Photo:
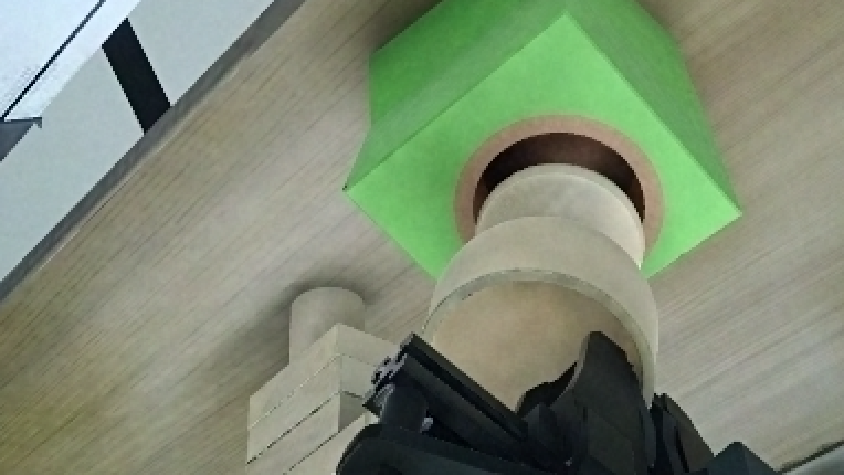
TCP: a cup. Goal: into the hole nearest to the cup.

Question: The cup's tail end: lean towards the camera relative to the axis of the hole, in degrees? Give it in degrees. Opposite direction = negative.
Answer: 3
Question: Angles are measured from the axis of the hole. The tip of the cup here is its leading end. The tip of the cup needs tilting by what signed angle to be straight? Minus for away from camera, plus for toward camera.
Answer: +3°
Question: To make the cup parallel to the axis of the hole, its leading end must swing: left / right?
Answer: Left
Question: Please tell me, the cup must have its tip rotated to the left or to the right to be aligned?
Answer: To the left.
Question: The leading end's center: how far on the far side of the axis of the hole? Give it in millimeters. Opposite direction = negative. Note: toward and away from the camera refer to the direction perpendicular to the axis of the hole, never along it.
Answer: 6.0
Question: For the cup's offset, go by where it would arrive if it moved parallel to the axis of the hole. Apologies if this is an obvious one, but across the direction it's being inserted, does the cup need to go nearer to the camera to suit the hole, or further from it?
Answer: nearer
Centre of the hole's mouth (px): [558, 210]
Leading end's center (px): [559, 240]
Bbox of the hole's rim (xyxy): [472, 132, 644, 283]
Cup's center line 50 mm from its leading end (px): [538, 355]
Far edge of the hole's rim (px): [559, 283]
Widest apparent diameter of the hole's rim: 172 px
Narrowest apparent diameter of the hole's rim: 150 px
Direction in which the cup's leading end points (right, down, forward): [0.13, -0.38, 0.92]
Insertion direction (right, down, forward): [0.04, -0.43, 0.90]
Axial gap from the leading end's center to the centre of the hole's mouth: 4.3 mm
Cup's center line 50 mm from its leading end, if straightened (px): [560, 367]
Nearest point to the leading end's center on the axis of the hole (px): [558, 219]
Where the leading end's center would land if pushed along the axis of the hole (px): [559, 231]
